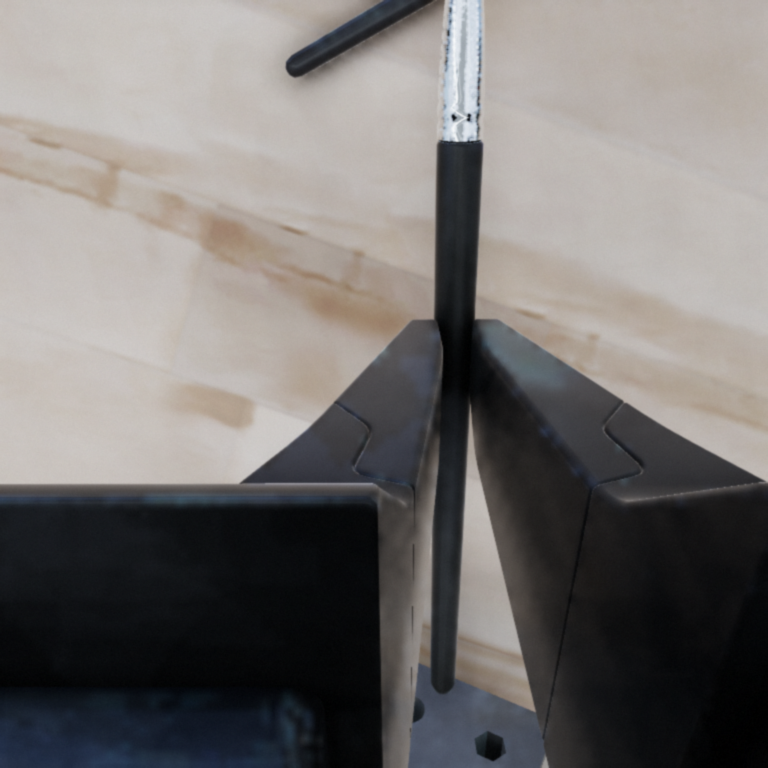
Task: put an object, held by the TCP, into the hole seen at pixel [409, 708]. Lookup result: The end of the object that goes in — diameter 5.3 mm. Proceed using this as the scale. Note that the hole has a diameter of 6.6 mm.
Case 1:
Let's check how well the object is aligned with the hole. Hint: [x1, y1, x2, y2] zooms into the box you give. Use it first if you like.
[330, 550, 540, 760]
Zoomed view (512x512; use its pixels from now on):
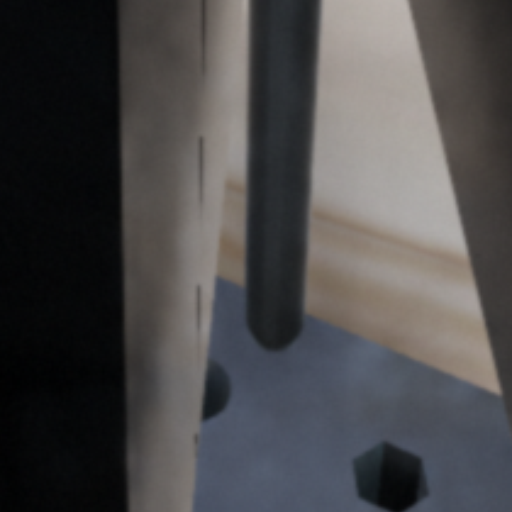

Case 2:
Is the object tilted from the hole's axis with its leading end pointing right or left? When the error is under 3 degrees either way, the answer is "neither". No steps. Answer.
neither

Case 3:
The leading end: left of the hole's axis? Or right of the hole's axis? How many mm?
right, 6.7 mm

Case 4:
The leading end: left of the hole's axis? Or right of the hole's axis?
right
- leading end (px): (274, 338)
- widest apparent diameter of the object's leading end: 53 px
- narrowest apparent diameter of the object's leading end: 44 px
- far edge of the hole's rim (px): (194, 354)
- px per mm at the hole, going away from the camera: 10.2
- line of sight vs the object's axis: 40 degrees
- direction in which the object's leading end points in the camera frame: [0.02, 0.89, 0.45]
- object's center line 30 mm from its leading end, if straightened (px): (289, 60)
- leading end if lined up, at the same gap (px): (194, 330)
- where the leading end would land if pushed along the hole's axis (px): (271, 395)
